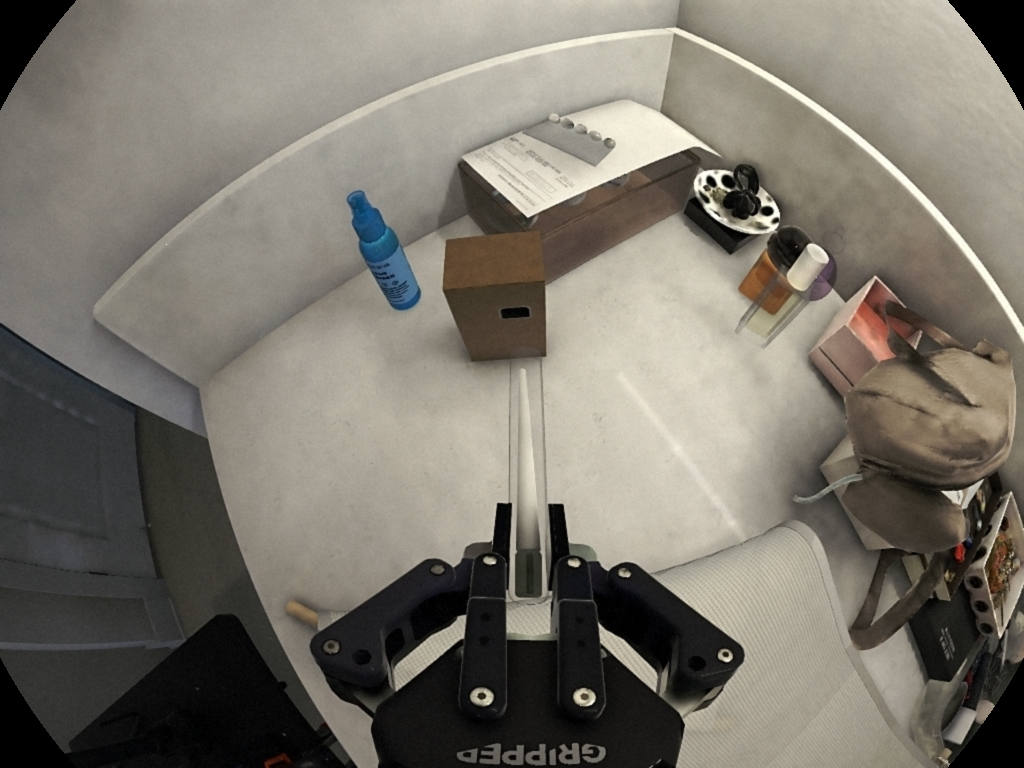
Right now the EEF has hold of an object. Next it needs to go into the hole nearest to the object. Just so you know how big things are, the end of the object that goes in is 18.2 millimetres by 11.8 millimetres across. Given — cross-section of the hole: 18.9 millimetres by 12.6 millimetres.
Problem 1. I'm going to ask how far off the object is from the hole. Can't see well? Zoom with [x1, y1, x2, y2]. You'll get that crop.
[370, 220, 610, 460]
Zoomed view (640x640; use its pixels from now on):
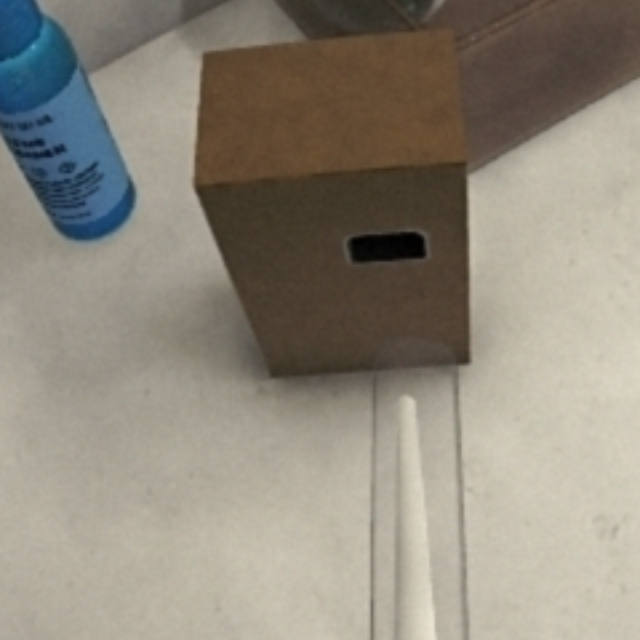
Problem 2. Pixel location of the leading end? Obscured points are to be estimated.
(413, 348)
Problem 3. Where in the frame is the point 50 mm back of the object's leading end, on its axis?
(418, 549)
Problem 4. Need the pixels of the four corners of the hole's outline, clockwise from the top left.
(345, 236), (424, 230), (426, 258), (350, 264)
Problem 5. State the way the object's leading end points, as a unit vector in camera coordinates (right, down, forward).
[0.00, -0.84, 0.55]
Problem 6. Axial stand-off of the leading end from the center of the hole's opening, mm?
32.4 mm
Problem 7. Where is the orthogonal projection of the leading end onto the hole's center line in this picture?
(392, 366)
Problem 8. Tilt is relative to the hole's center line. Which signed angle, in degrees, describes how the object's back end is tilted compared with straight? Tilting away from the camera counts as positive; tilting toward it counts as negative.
-10.7°
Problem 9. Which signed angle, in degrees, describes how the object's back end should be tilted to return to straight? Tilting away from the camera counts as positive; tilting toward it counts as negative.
+10.7°
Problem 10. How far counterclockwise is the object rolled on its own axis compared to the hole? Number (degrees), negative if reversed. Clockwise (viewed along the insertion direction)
-9.5
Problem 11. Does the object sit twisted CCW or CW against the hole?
It sits twisted 9.5° CW.
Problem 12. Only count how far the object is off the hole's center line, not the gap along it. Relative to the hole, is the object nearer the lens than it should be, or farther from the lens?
Nearer
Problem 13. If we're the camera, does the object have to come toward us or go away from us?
away from us
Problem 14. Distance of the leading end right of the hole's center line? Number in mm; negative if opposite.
+5.0
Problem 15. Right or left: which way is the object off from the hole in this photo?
It's off to the right.
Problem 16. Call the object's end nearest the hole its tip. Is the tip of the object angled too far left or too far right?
Too far right
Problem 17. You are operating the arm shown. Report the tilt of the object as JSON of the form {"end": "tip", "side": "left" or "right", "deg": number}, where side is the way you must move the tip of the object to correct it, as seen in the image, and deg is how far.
{"end": "tip", "side": "left", "deg": 1.7}
